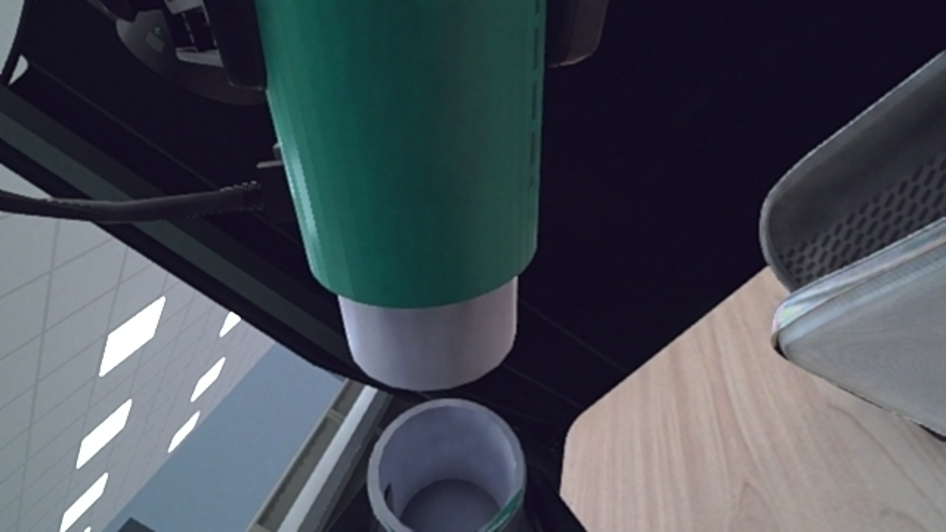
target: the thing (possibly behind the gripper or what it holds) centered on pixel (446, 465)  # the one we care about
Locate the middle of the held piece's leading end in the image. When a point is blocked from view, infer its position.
(432, 328)
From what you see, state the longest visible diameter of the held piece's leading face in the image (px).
165 px
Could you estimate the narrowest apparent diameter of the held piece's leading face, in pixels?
108 px
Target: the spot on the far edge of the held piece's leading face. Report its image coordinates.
(429, 281)
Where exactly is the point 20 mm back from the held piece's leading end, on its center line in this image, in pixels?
(417, 174)
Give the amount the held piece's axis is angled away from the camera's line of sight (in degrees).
50°
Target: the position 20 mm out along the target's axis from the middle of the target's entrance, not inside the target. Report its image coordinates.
(441, 392)
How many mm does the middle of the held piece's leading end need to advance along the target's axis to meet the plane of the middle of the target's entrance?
29 mm
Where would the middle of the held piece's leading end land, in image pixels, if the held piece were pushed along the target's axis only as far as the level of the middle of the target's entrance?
(442, 449)
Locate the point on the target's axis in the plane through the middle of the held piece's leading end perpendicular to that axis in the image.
(438, 346)
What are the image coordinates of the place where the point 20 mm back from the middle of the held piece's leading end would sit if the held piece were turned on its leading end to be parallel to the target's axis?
(421, 189)
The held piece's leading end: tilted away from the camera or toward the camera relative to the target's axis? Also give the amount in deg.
toward, 9°
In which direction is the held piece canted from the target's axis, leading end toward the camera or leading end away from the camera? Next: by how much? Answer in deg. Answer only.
toward, 9°
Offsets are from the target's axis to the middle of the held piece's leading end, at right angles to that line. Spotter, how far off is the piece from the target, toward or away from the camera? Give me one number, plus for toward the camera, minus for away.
-3 mm
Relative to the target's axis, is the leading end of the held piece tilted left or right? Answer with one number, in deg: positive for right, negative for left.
1
